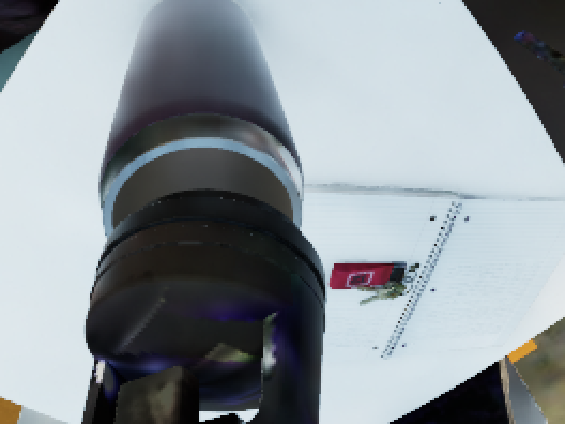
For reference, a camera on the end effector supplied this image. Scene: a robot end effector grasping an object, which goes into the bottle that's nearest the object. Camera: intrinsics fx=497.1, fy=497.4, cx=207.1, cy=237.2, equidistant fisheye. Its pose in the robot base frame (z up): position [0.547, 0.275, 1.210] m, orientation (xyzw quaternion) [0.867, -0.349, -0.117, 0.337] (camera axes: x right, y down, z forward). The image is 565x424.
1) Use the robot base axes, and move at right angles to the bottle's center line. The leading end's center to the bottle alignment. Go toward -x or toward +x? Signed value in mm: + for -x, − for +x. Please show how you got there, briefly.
Move to the right ≈ -3.4 mm, along [0.75, -0.66, 0.00]
Move further from the camera ≈ -0.7 mm, along [-0.66, -0.75, 0.00]
x: -3.4 × 0.75 + -0.7 × -0.66 = -2.1 mm
=> 2.1
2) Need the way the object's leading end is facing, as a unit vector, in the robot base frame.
[0.12, -0.07, -0.99]
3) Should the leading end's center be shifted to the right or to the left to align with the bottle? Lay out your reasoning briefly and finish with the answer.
Leading end at [213, 267], bottle at [202, 224]
Gap along the axis ≈ 22.6 mm
Pushed straight in, it lands at [211, 225]
Its miss has a component of 8.8 px to the right
Scale that way ≈ 2.6 px/mm
Offset = 8.8 / 2.6 = 3.4 mm
=> left
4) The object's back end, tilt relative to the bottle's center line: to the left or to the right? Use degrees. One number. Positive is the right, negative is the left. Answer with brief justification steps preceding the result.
Leading end at [213, 267]
30 mm back along its center line: [204, 337]
If it were straight, that would be at [217, 336]
The difference has a component of 13.7 px to the left
At about 3.22 px/mm, that's 13.7 / 3.22 = 4.3 mm
Its back end leans asin(4.3 / 30) = 8° that way, so its leading end points to the right
=> -8
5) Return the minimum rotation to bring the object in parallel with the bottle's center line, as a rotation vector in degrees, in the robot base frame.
[4, 7, 0]
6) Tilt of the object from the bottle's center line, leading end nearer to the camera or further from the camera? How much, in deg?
2° nearer
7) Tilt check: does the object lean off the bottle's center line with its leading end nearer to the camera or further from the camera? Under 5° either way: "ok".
ok
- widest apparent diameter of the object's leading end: 197 px
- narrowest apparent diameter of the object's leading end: 135 px
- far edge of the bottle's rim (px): [206, 287]
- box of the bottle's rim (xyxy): [111, 146, 292, 286]
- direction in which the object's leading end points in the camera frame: [0.11, -0.69, 0.72]
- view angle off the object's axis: 47°
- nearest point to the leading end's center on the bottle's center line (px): [204, 266]
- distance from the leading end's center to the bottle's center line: 3.4 mm
